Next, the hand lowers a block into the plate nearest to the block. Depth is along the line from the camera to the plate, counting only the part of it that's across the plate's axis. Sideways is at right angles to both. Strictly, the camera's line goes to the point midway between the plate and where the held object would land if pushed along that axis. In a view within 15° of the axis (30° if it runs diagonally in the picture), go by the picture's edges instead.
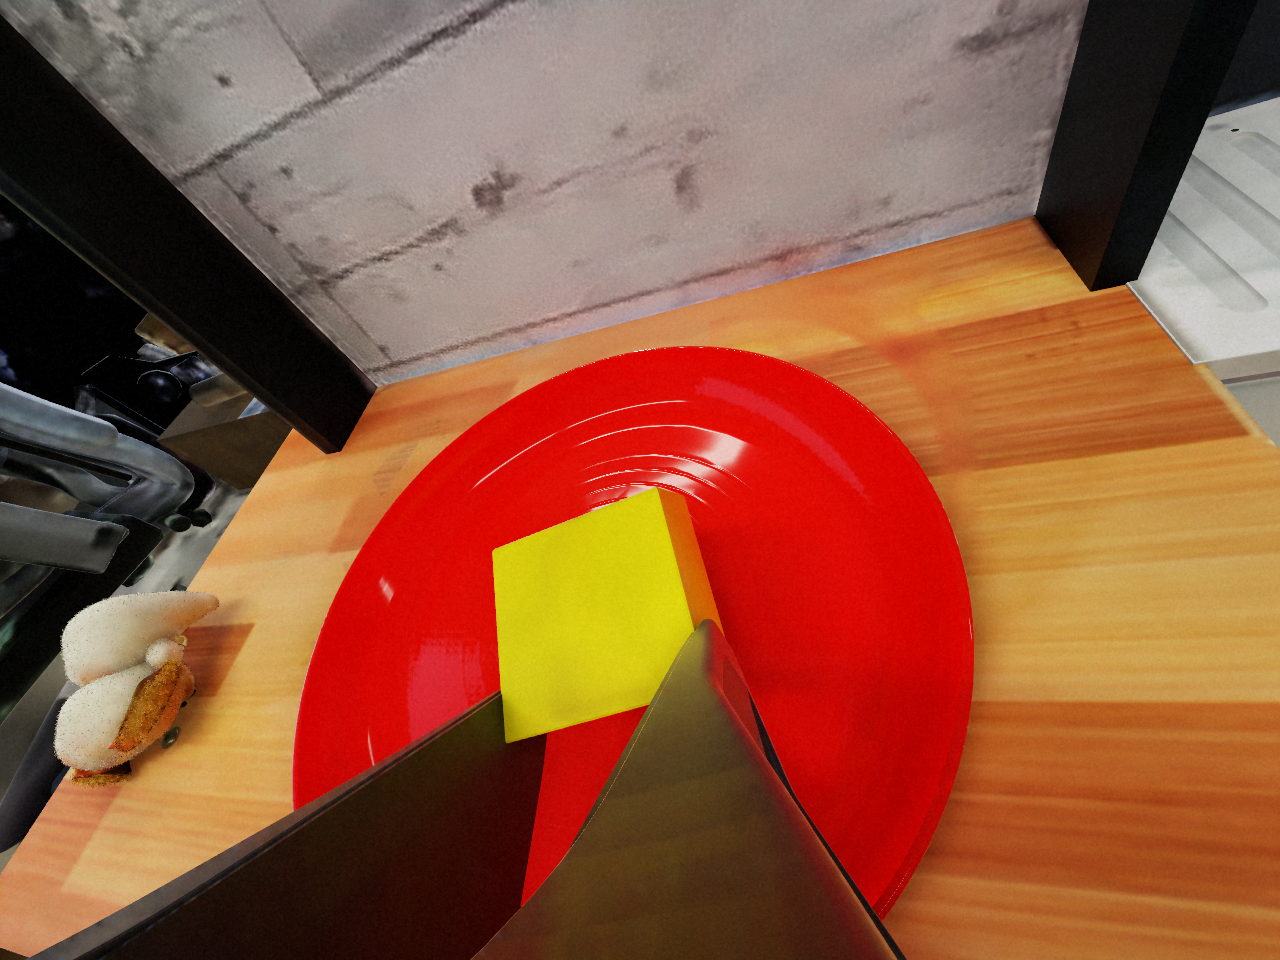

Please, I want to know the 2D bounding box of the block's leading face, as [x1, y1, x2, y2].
[548, 495, 729, 698]
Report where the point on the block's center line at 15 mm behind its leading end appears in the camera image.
x=601, y=578
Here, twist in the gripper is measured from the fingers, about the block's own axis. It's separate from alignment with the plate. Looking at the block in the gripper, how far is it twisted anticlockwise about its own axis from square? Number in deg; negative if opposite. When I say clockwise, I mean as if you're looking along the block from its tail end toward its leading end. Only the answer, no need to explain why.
-1
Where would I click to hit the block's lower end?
x=628, y=592
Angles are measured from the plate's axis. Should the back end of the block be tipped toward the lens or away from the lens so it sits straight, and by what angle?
Away from the lens, 7°
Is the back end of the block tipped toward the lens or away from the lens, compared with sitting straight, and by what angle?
Toward the lens, 7°
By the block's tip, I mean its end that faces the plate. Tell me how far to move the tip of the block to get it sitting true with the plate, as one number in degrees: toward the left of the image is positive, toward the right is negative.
9°
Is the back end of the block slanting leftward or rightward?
It slants leftward.
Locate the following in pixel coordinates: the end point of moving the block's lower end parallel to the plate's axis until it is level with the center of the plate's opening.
x=636, y=601
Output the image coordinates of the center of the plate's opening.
x=578, y=574
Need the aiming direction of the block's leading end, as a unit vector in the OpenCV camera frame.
[0.38, 0.40, 0.84]
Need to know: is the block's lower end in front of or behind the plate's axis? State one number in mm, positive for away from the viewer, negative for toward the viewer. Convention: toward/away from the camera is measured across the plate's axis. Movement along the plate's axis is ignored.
-19
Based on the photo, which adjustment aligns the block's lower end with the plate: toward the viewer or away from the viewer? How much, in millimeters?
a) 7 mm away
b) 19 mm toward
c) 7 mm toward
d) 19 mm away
d
